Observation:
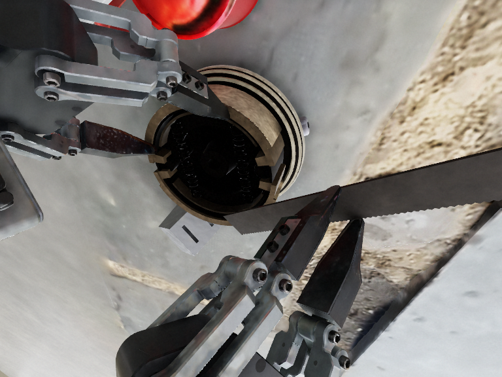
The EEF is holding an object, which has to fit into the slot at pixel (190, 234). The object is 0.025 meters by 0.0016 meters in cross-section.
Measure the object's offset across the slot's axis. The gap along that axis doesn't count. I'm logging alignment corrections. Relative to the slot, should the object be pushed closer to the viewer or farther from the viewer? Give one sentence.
It should be pushed farther from the viewer.

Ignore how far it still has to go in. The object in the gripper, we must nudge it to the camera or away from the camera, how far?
Away from the camera, 5.6 mm.

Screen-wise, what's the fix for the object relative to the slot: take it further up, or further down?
Take it further down on the screen.

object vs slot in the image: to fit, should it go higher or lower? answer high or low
low

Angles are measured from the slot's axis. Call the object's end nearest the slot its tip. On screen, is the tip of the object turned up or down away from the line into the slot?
down

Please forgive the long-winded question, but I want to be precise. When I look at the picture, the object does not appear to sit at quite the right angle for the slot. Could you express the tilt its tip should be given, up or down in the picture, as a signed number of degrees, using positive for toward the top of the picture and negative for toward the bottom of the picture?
+10°

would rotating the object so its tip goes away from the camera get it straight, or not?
yes

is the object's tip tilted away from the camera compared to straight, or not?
no
